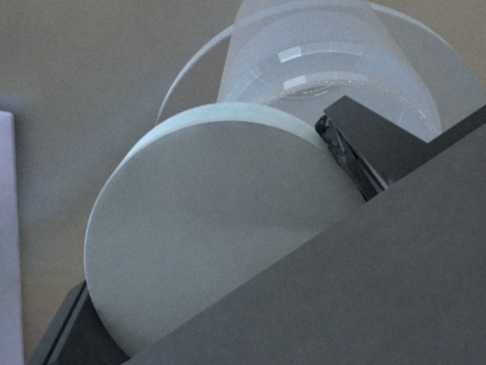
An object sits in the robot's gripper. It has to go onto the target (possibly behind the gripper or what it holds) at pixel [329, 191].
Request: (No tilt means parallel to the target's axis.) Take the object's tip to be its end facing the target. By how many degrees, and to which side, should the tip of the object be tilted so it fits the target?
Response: 2° to the right

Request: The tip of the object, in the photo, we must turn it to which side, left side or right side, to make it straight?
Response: right

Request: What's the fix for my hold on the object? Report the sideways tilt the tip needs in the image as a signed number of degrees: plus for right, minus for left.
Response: 2°

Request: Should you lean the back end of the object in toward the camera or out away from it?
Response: away

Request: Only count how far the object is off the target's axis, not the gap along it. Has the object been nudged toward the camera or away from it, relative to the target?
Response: Away from it

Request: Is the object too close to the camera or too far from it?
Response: Too far

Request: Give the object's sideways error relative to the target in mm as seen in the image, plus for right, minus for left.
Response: -27 mm

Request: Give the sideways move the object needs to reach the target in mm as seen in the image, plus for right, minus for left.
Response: +27 mm
